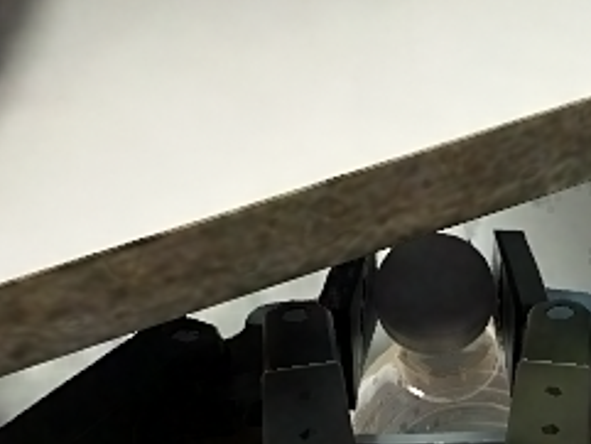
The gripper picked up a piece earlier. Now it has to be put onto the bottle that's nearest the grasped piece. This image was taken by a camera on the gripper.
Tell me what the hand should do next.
Tilt the piece's tail end 3° left and 14° away from the camera, pivoting on its bottom. Shift the piece 3 mm towards the camera. Then slide it straight on.

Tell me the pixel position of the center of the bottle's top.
(443, 334)

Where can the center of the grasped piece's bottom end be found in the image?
(434, 300)

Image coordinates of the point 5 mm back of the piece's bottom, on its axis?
(434, 291)

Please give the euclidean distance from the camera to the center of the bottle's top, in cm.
20.2 cm

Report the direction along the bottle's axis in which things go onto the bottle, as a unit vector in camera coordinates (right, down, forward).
[0.06, 0.63, 0.78]

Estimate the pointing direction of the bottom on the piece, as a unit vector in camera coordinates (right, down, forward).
[-0.03, 0.43, 0.90]

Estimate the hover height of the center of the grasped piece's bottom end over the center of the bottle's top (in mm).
10 mm

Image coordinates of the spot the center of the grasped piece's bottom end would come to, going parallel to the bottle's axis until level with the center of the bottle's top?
(439, 324)

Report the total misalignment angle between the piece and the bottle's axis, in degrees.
14°
